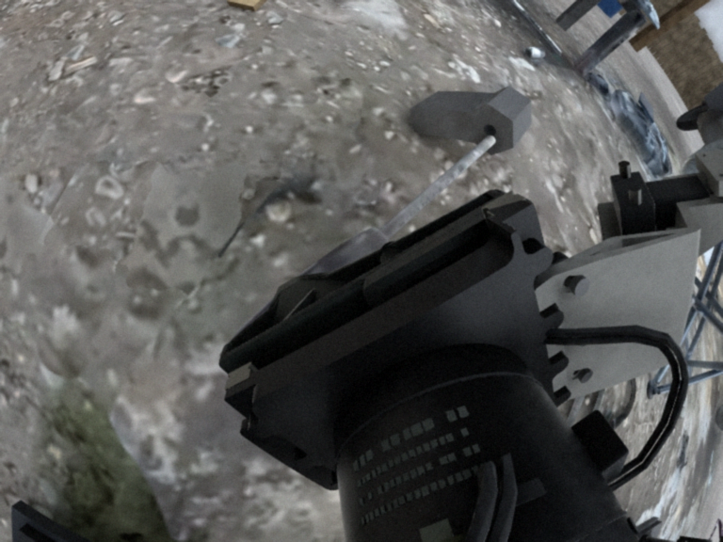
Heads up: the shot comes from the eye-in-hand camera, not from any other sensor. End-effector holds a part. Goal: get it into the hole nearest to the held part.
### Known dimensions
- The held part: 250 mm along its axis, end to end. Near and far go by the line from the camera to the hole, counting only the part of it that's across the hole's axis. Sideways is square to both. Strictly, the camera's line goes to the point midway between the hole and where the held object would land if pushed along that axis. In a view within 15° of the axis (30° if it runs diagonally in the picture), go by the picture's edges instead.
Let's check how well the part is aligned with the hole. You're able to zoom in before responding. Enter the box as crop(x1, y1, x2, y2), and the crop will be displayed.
crop(440, 90, 540, 190)
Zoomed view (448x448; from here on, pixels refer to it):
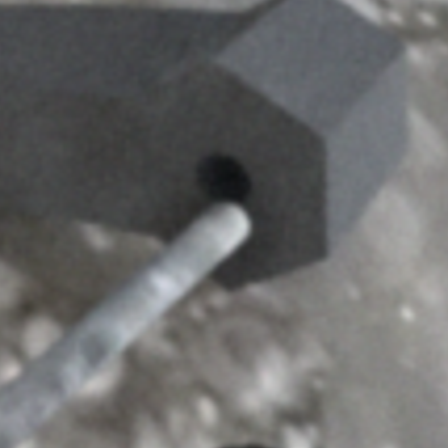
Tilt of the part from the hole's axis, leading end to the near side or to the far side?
Near side
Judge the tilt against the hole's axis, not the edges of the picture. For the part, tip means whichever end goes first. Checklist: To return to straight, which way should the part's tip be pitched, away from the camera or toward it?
The tip should be pitched 6° away from the camera.
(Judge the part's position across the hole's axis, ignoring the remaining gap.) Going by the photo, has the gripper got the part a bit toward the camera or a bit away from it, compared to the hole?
A bit away from the camera, 3 mm.
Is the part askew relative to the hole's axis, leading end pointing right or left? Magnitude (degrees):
Right, 4 deg
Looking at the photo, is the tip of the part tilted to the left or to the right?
To the right.
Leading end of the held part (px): [229, 221]
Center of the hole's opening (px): [222, 180]
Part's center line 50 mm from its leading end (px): [87, 344]
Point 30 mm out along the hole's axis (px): [160, 245]
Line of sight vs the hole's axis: 32 deg
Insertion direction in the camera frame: [0.62, -0.66, 0.42]
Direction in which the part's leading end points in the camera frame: [0.70, -0.64, 0.32]
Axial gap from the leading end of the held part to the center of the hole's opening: 0.4 cm
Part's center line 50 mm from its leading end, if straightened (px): [119, 343]
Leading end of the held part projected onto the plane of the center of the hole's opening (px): [238, 212]
